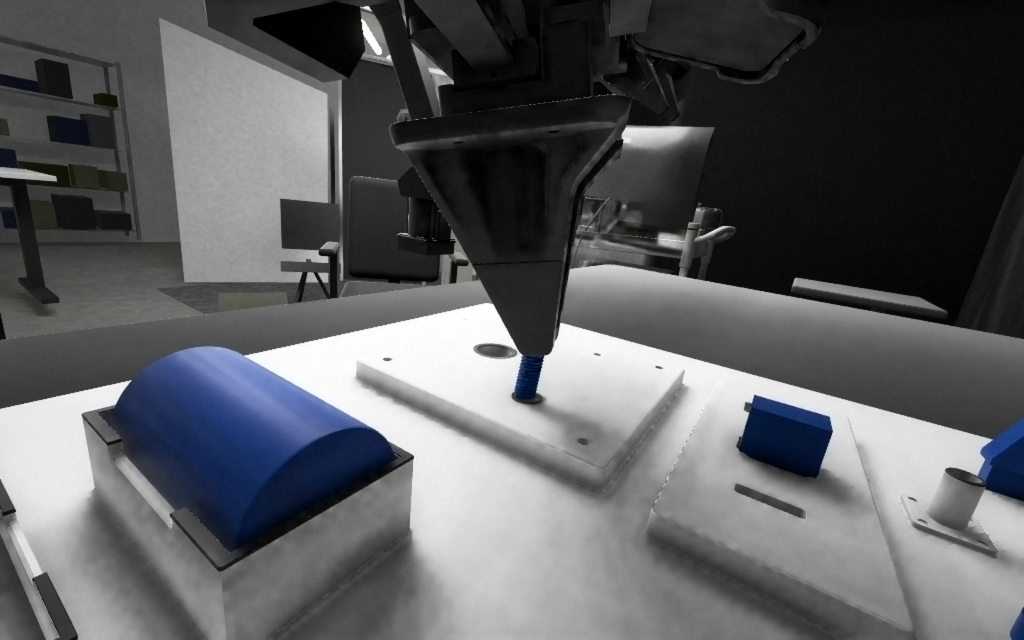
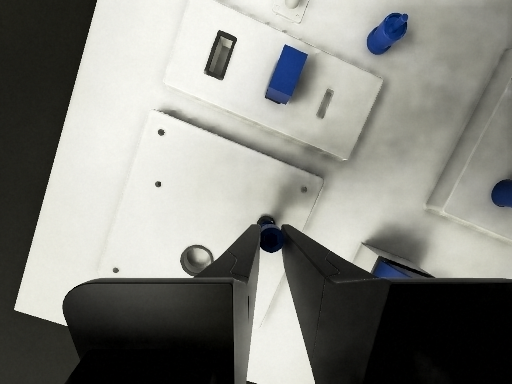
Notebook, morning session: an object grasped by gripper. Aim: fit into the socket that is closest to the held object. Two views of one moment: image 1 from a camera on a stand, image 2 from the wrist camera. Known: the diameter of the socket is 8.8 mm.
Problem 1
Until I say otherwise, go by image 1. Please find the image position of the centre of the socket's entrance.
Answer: (526, 396)
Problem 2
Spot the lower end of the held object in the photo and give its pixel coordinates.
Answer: (524, 395)
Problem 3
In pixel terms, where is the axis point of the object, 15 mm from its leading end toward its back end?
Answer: (532, 357)
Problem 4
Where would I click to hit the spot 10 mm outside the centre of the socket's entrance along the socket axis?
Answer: (530, 372)
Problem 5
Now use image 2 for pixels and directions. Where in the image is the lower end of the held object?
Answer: (267, 226)
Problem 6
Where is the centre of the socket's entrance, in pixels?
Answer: (266, 225)
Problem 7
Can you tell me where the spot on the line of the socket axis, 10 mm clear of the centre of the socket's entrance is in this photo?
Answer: (267, 230)
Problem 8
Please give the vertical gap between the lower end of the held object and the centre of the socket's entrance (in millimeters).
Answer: 0.9 mm
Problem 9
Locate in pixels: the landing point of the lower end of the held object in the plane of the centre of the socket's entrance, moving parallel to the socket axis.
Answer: (267, 226)
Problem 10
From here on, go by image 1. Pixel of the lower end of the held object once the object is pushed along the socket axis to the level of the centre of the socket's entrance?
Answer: (523, 397)
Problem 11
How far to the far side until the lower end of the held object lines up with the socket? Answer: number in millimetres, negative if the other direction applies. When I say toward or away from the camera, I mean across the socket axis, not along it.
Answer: +0.7
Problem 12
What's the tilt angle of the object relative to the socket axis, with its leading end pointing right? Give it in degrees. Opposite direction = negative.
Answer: -4.9
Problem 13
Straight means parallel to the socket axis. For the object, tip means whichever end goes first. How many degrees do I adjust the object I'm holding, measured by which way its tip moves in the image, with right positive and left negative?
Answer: 4.9°
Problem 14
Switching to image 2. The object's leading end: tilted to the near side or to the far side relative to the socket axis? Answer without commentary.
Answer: far side
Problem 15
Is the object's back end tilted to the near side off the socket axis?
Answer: yes
